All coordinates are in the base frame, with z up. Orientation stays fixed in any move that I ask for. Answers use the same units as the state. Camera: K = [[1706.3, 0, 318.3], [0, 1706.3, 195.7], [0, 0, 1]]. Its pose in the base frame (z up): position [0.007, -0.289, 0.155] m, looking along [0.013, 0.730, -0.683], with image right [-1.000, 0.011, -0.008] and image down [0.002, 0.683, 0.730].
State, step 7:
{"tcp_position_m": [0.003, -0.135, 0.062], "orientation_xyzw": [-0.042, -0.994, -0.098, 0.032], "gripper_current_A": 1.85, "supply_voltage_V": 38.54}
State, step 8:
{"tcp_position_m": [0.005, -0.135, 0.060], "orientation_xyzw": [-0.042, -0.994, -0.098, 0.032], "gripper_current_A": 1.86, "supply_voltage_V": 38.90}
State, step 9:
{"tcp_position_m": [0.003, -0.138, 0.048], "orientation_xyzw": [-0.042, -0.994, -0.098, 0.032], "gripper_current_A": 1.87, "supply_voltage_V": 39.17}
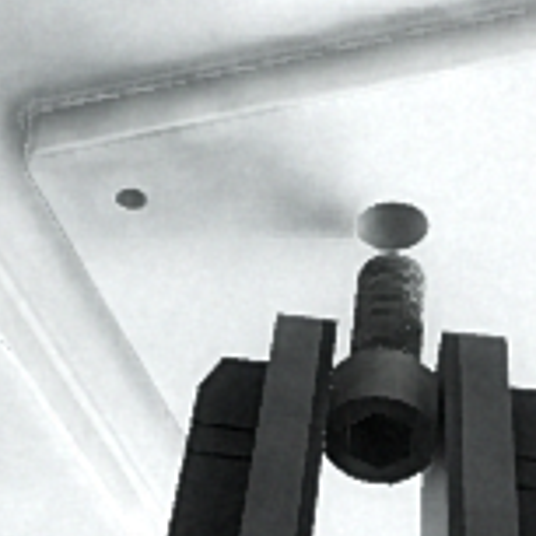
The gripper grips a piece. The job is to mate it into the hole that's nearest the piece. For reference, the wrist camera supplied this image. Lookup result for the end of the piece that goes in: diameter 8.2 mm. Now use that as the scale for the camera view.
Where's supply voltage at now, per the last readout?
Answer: 39.17 V
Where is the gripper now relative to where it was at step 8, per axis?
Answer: [-0.002, -0.003, -0.012]
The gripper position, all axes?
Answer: [0.003, -0.138, 0.048]
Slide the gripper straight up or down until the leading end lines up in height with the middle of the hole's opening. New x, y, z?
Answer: [0.003, -0.138, 0.040]
